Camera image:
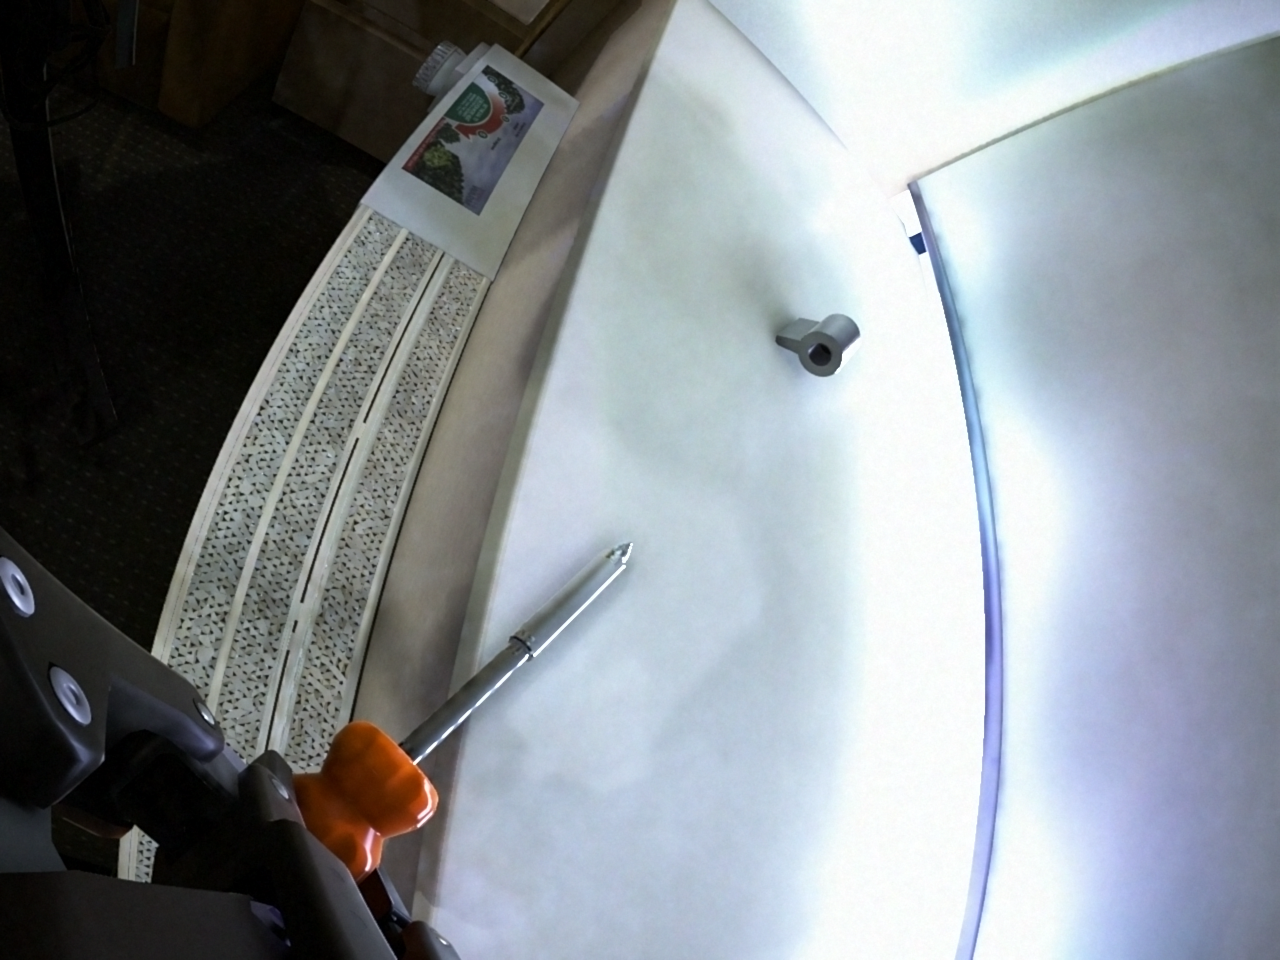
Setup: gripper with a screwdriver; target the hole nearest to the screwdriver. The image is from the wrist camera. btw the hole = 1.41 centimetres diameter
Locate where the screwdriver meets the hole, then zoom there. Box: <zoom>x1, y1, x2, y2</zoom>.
<zoom>550, 300, 930, 680</zoom>
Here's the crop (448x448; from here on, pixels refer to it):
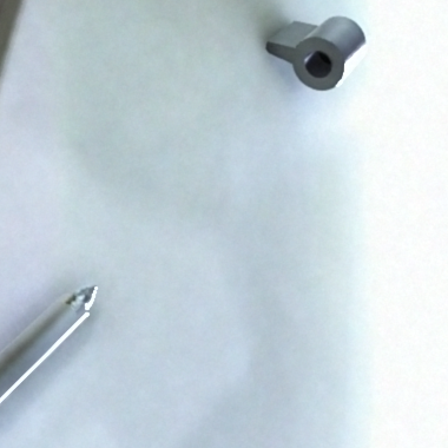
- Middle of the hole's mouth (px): [318, 64]
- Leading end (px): [95, 286]
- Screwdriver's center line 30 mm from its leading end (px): [34, 346]
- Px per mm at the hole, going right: 2.0
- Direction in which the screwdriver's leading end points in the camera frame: [0.51, -0.44, 0.74]
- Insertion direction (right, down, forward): [0.56, -0.49, 0.66]
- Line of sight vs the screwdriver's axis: 48 degrees
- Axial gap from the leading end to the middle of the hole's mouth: 181.5 mm
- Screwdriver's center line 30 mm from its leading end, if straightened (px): [29, 350]
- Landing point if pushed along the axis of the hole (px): [309, 74]
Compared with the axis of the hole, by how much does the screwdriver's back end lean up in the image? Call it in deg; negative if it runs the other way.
5
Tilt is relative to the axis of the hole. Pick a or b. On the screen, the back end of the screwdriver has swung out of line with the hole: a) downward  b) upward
b
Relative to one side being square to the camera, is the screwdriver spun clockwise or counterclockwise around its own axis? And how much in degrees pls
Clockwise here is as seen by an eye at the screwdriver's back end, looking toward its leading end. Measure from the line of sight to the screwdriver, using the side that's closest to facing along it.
Counterclockwise, 29 degrees
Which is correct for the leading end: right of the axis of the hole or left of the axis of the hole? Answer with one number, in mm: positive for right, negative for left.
-3.9
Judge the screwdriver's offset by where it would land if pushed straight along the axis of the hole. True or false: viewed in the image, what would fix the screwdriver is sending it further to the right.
True
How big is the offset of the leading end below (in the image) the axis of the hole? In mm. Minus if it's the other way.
6.4
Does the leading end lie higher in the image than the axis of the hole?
No
